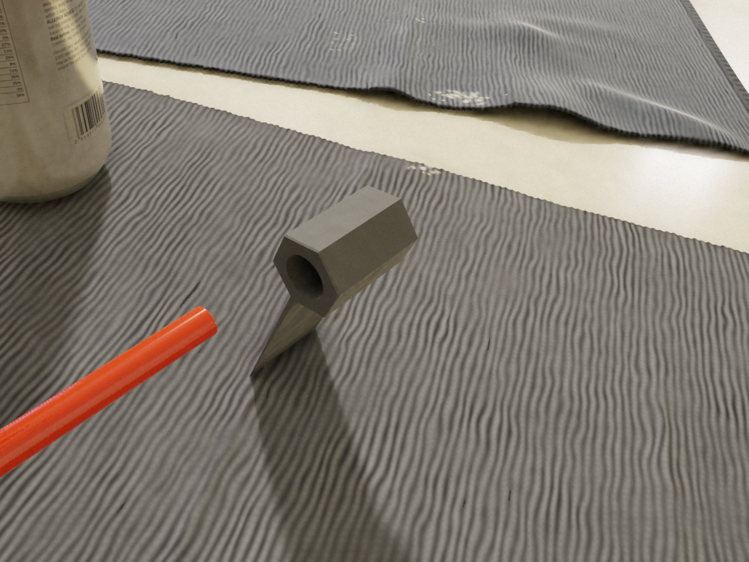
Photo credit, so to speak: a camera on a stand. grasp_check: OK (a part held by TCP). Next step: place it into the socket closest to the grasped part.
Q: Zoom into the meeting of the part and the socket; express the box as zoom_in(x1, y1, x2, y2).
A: zoom_in(30, 100, 350, 420)
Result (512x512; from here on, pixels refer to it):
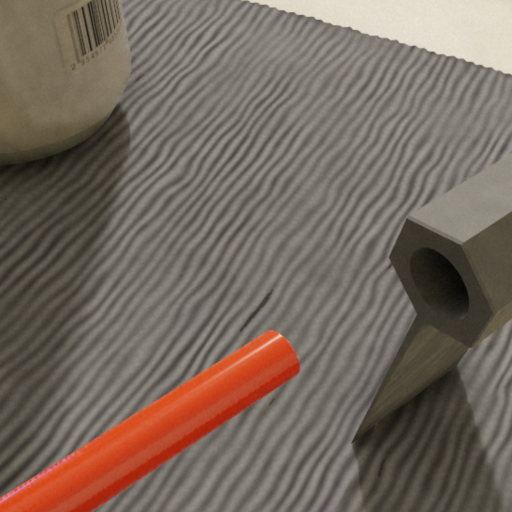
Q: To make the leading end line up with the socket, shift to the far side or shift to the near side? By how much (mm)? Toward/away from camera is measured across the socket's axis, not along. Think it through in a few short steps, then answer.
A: Leading end at (283, 352), socket at (439, 284)
Gap along the axis ≈ 26.9 mm
Pushed straight in, it lands at (420, 263)
Its miss has a component of 4.2 px to the far side
Scale that way ≈ 3.38 px/mm
Offset = 4.2 / 3.38 = 1.2 mm
Answer: near side, 1.2 mm
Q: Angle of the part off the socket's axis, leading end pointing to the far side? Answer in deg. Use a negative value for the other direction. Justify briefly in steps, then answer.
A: If it were straight, the part would be seen about 67° from end-on
It's seen about 66° from end-on
Its back end leans 67 - 66 = 1° to the near side, so its leading end points to the far side
Answer: 1
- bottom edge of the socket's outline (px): (462, 318)
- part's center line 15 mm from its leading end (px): (193, 410)
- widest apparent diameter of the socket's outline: 83 px
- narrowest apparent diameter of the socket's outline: 43 px
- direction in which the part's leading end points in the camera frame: [0.64, -0.47, 0.61]
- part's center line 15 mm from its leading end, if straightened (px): (192, 410)
